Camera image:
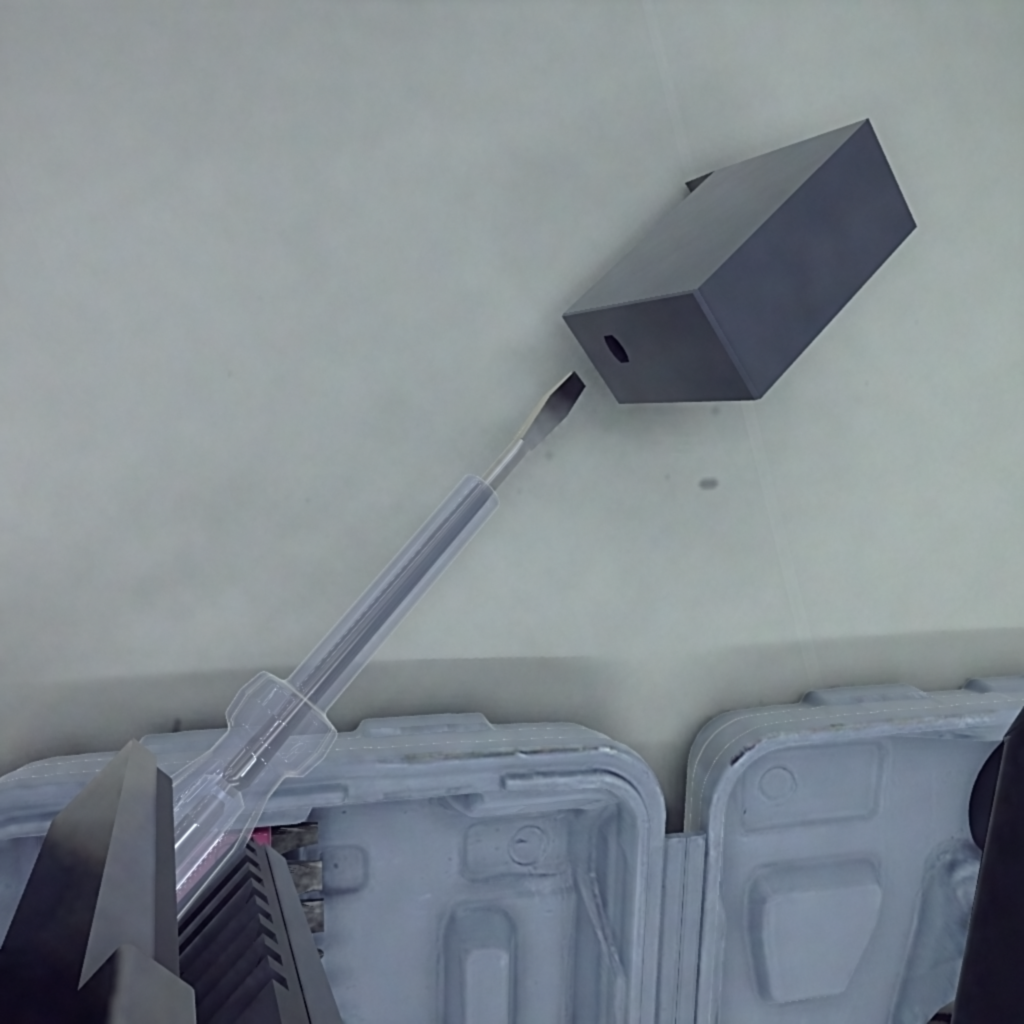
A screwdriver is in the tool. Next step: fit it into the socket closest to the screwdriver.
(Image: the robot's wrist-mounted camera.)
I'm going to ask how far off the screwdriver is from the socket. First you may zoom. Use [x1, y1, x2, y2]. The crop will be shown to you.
[410, 220, 700, 510]
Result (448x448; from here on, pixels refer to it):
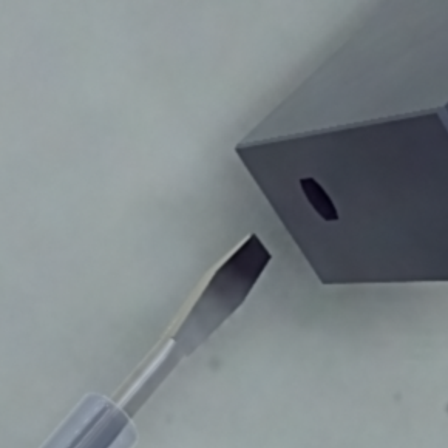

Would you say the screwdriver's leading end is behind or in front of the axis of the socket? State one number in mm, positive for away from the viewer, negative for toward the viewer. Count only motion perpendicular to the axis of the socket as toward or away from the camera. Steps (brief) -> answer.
Leading end at (261, 244), socket at (319, 199)
Gap along the axis ≈ 6.5 mm
Pushed straight in, it lands at (304, 202)
Its miss has a component of 12.7 px away from the viewer
Scale that way ≈ 5.28 px/mm
Offset = 12.7 / 5.28 = 2.4 mm
Final answer: 2.4

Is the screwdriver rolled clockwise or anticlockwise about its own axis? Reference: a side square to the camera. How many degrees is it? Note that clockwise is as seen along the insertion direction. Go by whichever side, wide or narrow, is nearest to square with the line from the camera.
Clockwise, 24°

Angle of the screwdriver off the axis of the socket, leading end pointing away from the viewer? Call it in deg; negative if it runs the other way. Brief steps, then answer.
If it were straight, the screwdriver would be seen about 63° from end-on
It's seen about 61° from end-on
Its back end leans 63 - 61 = 2° toward the viewer, so its leading end points away from the viewer
Final answer: 2

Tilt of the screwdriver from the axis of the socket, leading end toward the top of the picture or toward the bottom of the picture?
Up

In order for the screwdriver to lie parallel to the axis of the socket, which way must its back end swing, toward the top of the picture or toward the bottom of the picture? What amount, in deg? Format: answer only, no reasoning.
Up, 4°

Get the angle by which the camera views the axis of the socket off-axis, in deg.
60°

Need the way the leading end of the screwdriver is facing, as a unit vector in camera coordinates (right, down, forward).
[0.60, -0.72, 0.35]

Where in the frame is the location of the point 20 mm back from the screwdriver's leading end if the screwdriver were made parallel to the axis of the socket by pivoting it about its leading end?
(119, 383)
